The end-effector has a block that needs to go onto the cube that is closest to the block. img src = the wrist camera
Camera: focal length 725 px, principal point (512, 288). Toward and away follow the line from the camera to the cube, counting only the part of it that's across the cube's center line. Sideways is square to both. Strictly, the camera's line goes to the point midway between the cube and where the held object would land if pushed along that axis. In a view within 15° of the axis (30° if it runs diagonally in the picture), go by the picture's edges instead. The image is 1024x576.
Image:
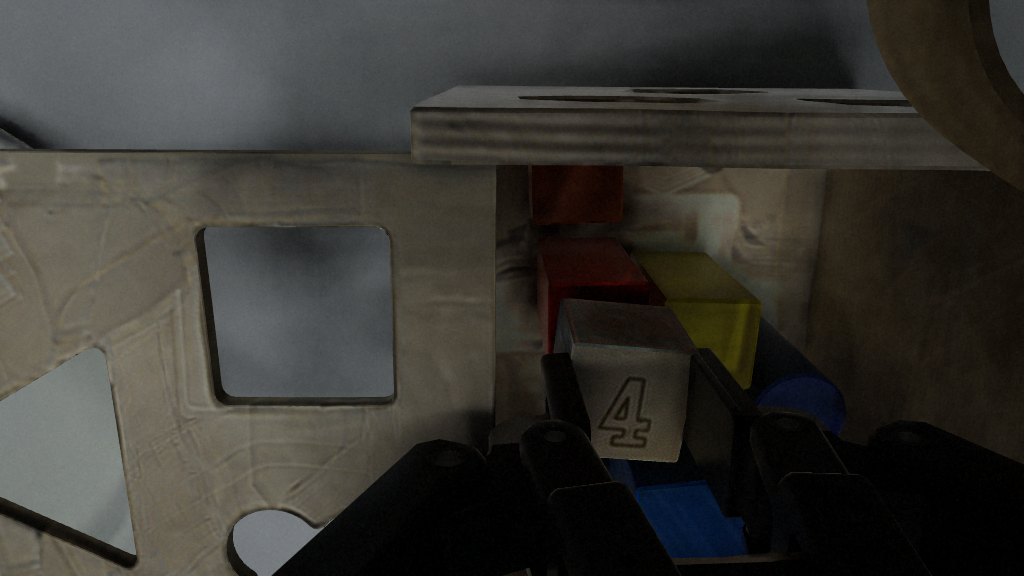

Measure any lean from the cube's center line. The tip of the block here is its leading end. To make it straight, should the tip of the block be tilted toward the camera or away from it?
The tip should be tilted 4° away from the camera.
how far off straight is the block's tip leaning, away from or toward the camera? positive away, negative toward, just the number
-4°
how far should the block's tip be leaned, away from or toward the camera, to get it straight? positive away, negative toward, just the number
+4°
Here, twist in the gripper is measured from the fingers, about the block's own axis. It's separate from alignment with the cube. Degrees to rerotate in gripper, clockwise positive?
-8°
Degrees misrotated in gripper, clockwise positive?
+8°
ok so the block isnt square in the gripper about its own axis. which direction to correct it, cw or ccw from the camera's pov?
ccw
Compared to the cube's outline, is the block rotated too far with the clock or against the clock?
with
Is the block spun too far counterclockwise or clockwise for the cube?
Clockwise
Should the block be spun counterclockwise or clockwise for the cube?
Counterclockwise
